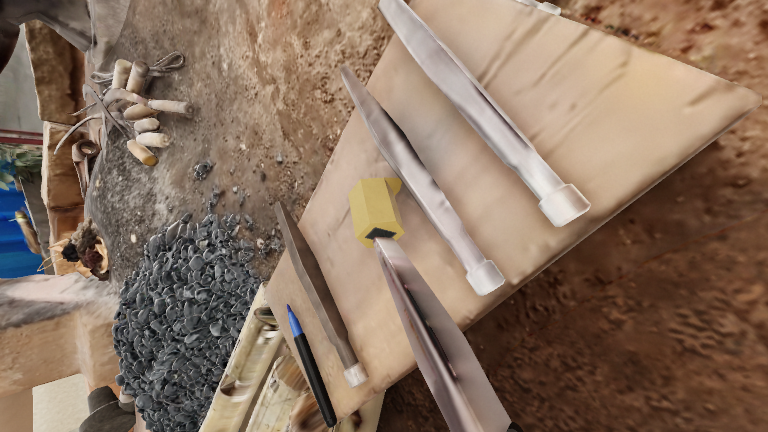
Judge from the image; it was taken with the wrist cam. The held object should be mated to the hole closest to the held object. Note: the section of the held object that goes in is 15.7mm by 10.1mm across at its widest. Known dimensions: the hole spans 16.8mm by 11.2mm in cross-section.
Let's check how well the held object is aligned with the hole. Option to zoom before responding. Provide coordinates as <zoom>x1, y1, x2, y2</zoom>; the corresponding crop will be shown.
<zoom>330, 170, 460, 300</zoom>
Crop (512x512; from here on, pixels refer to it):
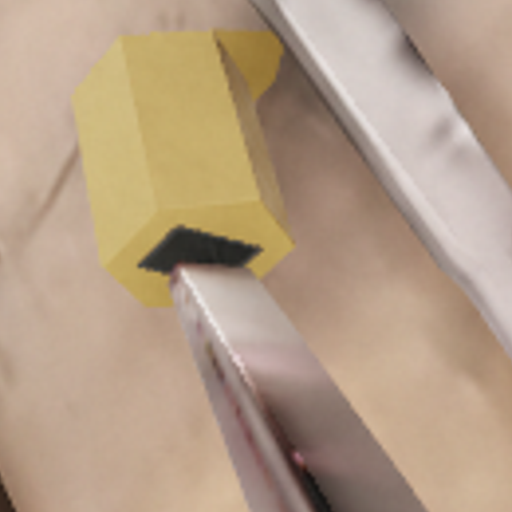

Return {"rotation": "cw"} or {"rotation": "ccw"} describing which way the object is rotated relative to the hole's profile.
{"rotation": "ccw"}

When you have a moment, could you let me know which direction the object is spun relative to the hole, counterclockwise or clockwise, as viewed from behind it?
Counterclockwise

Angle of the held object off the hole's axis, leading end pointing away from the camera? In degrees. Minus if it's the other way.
15

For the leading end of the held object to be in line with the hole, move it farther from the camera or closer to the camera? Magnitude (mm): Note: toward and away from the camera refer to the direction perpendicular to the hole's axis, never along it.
Farther, 1.8 mm

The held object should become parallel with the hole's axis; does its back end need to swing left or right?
Left
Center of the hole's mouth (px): (200, 257)
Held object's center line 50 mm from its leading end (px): (323, 493)
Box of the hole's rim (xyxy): [143, 229, 256, 283]
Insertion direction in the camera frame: [-0.20, -0.77, 0.60]
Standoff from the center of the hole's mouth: 4.9 mm
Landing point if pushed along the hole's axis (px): (202, 251)
